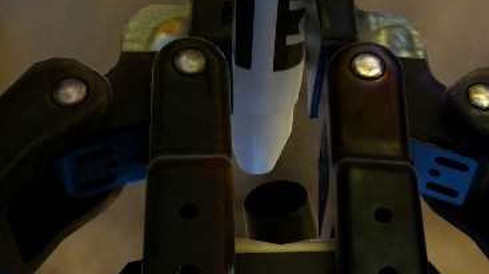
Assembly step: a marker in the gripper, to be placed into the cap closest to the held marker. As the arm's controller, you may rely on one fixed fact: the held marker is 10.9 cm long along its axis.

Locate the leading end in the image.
[256, 163]
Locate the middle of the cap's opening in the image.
[275, 199]
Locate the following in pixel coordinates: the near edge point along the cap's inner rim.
[279, 217]
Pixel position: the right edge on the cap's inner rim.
[306, 192]
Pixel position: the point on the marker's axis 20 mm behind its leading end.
[261, 87]
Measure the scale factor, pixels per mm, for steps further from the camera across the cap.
2.5
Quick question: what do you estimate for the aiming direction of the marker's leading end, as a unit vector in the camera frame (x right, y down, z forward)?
[-0.11, 0.85, 0.52]
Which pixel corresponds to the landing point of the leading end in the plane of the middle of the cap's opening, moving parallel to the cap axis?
[267, 215]
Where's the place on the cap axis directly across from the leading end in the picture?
[265, 148]
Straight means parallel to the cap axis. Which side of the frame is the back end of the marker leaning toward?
Right
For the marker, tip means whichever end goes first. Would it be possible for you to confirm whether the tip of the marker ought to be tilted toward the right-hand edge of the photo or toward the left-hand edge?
It ought to be tilted toward the right-hand edge.
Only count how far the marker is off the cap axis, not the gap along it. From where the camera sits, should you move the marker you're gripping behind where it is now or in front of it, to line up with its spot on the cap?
Behind
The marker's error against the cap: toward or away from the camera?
Toward
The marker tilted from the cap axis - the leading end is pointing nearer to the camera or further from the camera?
further
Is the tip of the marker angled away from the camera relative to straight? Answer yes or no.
yes
